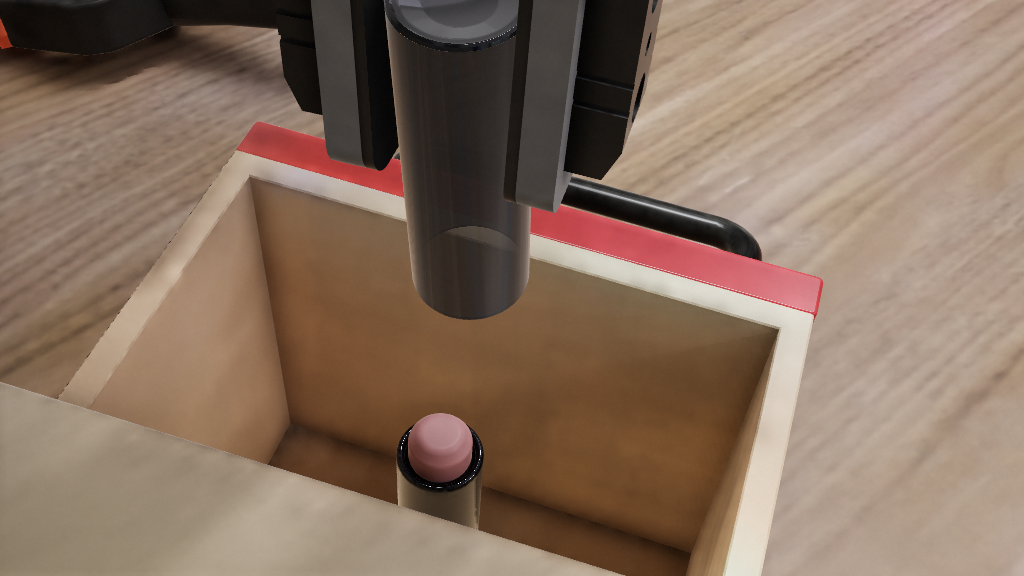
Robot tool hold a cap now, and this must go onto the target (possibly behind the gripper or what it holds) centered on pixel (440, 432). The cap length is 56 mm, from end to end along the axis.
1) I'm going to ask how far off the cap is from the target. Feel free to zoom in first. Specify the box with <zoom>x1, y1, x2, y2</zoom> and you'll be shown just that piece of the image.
<zoom>250, 110, 690, 550</zoom>
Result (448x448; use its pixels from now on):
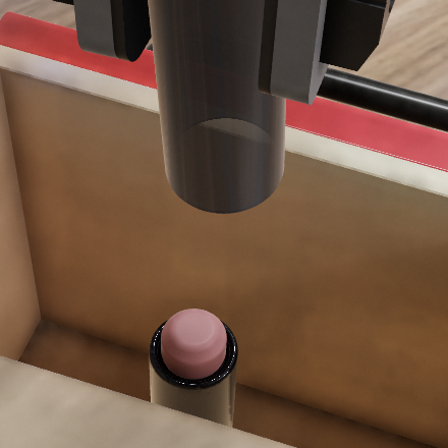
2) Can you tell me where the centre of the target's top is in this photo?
(194, 328)
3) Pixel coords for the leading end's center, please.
(224, 164)
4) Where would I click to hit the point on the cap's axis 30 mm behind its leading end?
(219, 34)
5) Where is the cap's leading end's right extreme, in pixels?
(284, 164)
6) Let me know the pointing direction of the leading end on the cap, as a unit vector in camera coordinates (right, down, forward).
[-0.01, 0.57, 0.82]
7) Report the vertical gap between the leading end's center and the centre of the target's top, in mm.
34.8 mm
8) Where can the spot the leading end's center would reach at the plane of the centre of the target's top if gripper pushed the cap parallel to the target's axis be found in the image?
(218, 287)
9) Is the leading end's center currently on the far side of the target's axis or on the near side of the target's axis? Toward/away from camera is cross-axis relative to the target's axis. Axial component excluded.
Far side
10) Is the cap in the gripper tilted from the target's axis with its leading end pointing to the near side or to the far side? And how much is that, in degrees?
Far side, 4.0°
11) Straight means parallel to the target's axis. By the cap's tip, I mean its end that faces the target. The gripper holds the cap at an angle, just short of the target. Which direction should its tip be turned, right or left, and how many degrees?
Left, 3.1 degrees
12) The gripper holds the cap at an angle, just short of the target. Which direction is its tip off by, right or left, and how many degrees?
Right, 3.1 degrees
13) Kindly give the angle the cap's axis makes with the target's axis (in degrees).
5.1°
